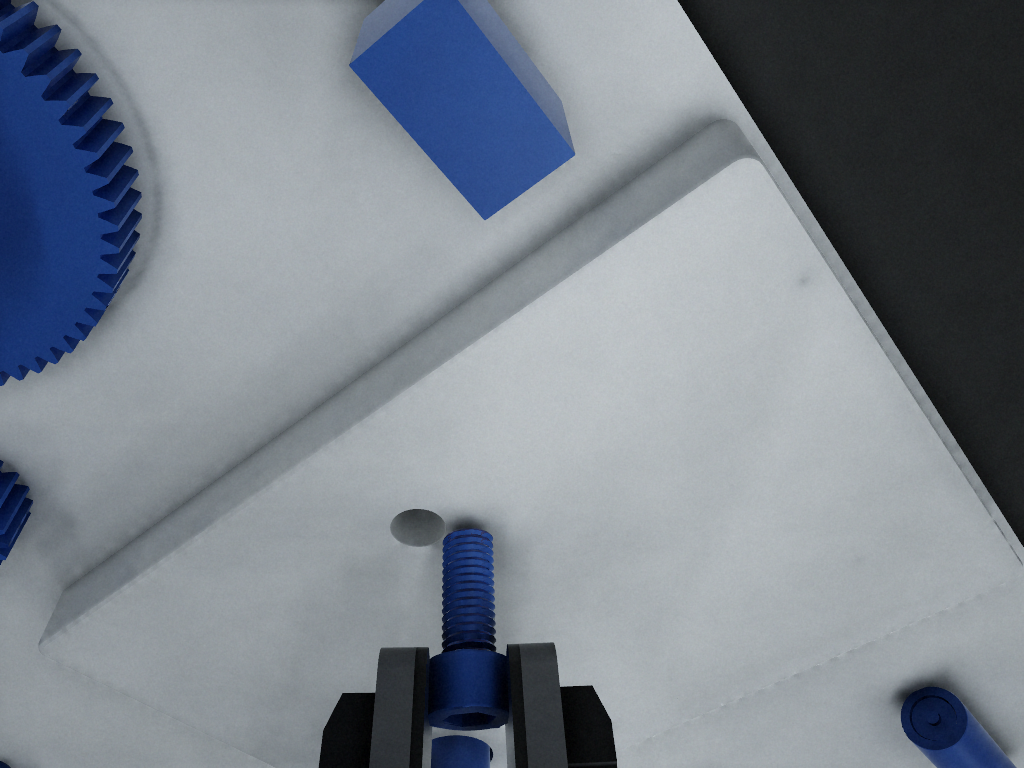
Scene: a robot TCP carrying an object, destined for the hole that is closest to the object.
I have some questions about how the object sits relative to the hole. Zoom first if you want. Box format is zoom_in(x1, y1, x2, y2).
zoom_in(340, 460, 620, 740)
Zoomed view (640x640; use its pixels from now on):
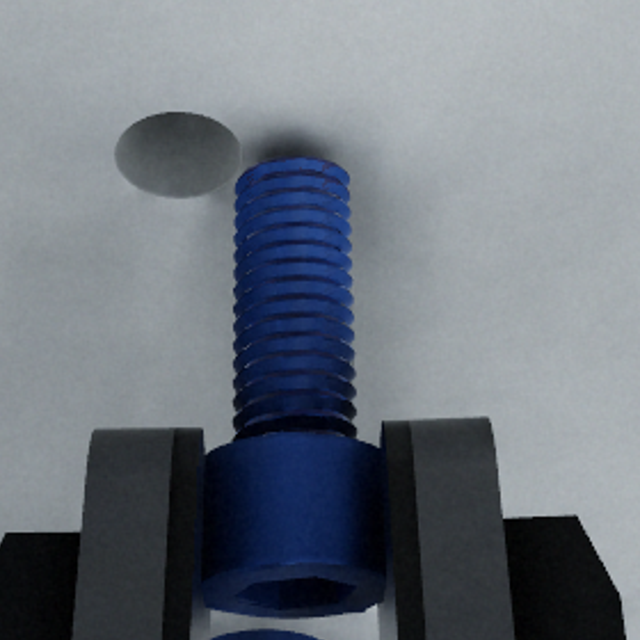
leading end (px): [292, 178]
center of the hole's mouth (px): [178, 157]
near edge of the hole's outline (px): [178, 113]
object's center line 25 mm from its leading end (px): [290, 534]
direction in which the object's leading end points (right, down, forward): [-0.03, -0.80, 0.59]
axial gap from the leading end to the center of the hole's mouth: 2.3 mm
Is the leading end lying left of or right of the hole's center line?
right
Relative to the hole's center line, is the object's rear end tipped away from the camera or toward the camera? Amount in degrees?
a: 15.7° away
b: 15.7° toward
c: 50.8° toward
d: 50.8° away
a
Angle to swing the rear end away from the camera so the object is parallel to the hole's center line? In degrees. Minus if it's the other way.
-15.7
